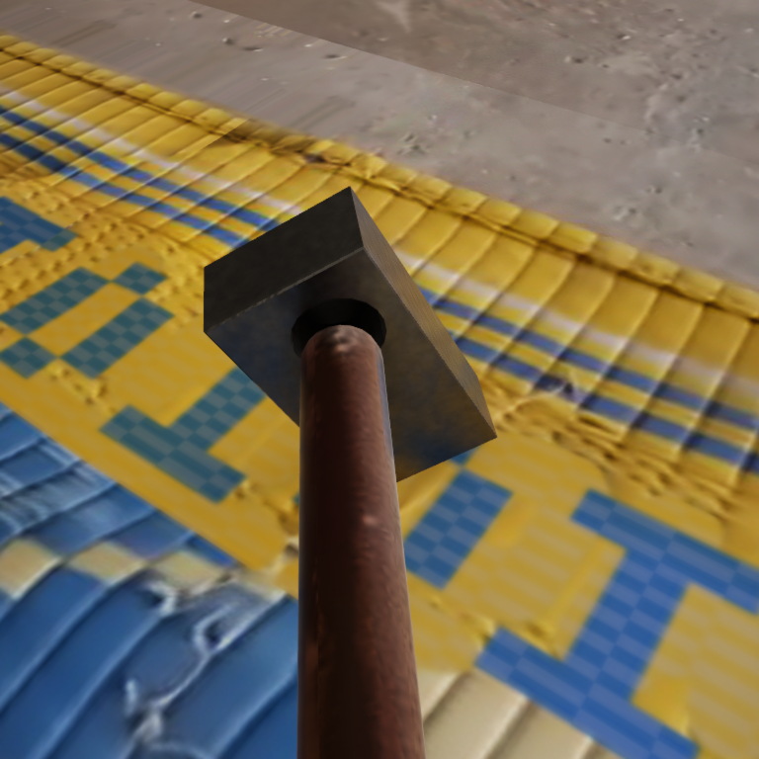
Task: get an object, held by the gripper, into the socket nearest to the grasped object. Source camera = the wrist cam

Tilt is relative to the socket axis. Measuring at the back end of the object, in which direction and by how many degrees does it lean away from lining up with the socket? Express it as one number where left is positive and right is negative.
+4°
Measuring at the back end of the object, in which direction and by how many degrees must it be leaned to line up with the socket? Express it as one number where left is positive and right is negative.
-4°
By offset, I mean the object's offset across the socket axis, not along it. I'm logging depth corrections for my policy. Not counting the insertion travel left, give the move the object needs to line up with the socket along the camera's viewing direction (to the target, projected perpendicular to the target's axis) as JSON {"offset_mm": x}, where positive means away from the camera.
{"offset_mm": -5}
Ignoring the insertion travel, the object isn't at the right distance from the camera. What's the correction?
Bring it closer to the camera.
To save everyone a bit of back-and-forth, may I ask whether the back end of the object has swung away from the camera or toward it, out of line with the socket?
Toward
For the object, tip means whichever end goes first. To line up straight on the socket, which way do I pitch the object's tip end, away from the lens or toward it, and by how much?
Toward the lens, 4°
